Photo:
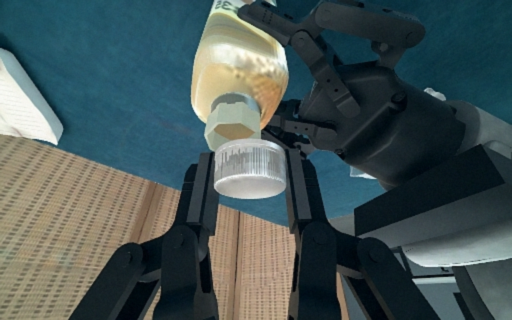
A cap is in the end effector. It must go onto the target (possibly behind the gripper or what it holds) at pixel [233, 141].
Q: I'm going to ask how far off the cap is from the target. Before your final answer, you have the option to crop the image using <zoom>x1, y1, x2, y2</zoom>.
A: <zoom>170, 70, 320, 220</zoom>
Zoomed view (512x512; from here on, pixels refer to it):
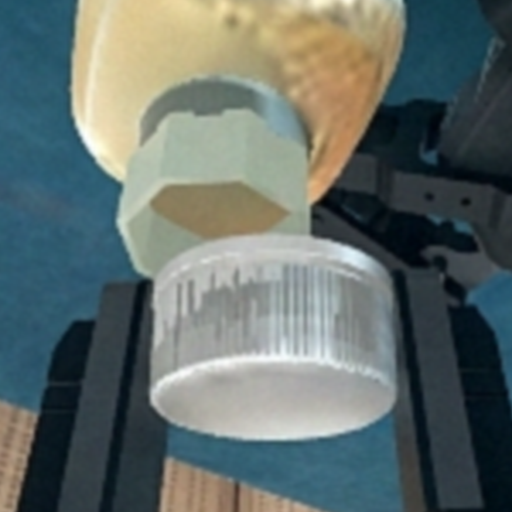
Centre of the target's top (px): (215, 244)
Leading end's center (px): (274, 297)
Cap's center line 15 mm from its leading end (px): (274, 389)
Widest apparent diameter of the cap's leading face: 240 px
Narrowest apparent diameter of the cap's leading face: 112 px
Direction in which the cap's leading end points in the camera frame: [-0.01, -0.89, 0.45]
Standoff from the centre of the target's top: 0.8 cm
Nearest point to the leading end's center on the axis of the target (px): (212, 285)
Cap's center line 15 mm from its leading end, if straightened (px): (272, 382)
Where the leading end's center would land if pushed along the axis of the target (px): (275, 257)
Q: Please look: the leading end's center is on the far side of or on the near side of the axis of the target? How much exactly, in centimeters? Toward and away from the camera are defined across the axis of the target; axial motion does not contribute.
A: Far side, 0.2 cm
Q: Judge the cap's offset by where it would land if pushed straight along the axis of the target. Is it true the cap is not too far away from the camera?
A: No
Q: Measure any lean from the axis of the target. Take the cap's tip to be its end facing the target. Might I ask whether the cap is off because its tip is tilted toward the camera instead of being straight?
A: Yes
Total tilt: 9°
